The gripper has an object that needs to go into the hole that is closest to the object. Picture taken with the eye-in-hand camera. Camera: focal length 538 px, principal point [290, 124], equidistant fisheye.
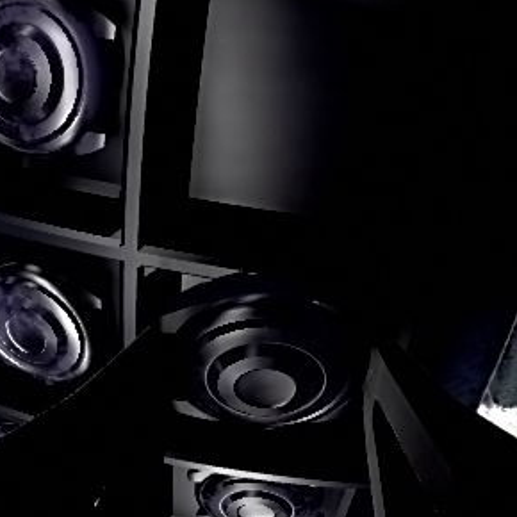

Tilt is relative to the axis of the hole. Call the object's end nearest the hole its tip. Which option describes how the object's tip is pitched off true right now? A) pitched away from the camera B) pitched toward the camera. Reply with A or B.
B
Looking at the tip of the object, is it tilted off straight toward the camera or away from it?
Toward
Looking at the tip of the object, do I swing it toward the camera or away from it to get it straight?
Away
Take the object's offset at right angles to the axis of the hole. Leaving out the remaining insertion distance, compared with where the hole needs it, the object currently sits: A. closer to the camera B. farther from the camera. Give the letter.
A
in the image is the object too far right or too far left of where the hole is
too far left
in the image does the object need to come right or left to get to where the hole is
right
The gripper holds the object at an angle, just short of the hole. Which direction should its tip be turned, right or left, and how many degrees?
Right, 4.2 degrees
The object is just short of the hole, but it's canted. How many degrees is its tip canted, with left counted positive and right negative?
+4.2°
